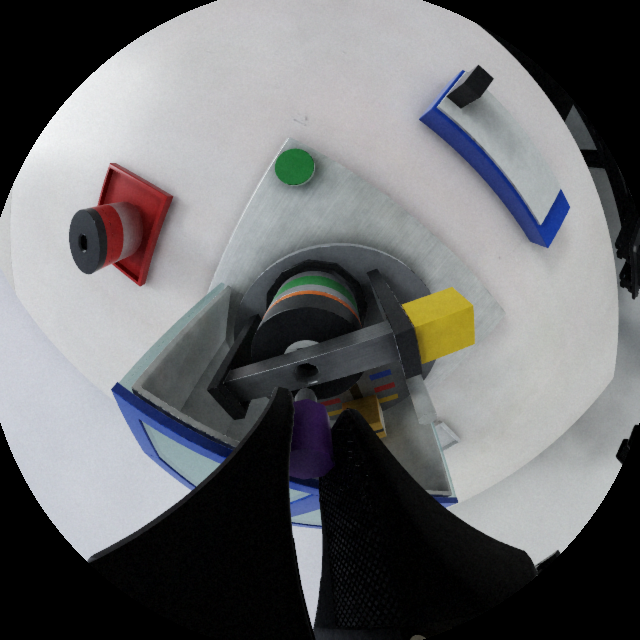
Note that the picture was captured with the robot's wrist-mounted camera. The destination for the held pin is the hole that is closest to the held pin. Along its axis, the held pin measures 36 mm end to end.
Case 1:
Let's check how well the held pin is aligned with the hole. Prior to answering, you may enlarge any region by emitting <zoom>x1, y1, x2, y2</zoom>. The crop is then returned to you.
<zoom>240, 330, 370, 460</zoom>
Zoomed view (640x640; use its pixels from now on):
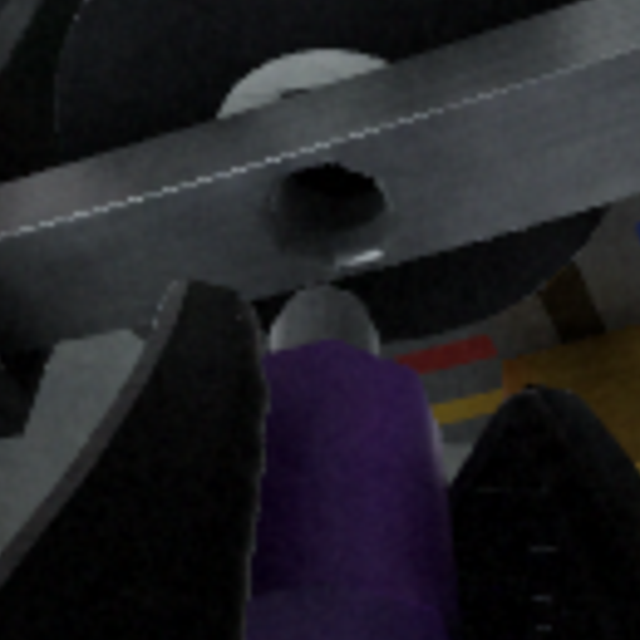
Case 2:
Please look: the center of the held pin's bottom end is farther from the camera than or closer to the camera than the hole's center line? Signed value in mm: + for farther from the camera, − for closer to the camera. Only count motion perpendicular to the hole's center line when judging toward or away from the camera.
7.2
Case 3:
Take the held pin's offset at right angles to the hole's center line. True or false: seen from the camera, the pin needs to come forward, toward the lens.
True
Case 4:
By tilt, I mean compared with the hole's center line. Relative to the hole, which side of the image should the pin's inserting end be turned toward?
Right
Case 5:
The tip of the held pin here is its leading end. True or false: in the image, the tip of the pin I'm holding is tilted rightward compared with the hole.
False
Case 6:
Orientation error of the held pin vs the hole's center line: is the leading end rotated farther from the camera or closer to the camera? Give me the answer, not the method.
Farther
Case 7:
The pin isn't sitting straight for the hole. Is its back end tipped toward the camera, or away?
Toward
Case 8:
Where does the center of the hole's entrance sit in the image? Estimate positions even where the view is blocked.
[329, 217]
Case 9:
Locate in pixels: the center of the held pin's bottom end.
[324, 311]
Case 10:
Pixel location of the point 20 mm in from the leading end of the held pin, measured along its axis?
[322, 482]
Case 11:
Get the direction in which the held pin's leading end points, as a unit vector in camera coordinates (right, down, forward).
[-0.04, -0.33, 0.94]
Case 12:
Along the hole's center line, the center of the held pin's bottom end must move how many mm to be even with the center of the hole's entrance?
3.8 mm
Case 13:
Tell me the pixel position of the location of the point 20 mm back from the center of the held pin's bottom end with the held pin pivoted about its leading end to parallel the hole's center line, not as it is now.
[299, 509]
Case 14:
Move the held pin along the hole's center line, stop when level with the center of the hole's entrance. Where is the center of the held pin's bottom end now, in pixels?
[328, 279]
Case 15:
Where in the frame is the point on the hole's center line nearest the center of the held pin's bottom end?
[325, 249]
